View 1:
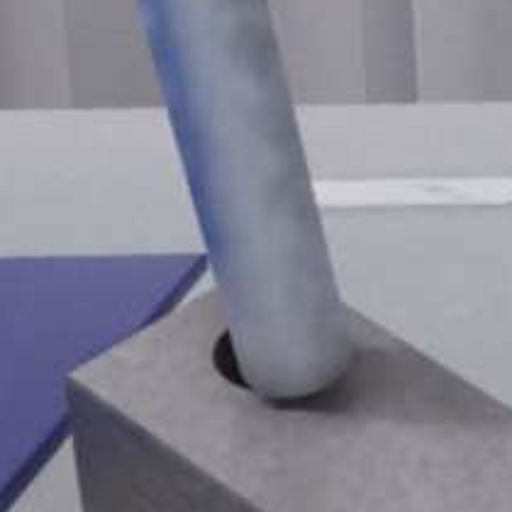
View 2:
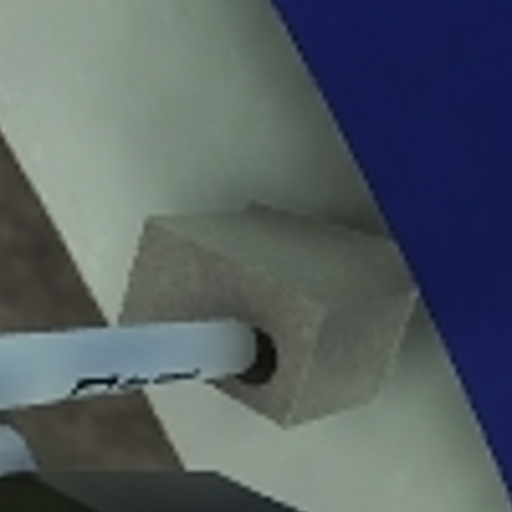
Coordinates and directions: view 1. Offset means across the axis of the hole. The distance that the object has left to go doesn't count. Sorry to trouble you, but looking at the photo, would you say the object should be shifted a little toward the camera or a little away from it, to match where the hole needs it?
away

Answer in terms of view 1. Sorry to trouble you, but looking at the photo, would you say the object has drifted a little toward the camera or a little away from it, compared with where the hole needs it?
toward

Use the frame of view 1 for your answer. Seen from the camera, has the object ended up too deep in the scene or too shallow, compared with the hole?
Too shallow

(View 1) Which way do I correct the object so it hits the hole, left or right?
left

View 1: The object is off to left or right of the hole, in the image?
Right

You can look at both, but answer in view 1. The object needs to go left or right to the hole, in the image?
Left

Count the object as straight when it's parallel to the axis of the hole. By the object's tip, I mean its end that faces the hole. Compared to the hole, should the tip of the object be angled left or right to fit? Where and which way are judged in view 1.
Left.
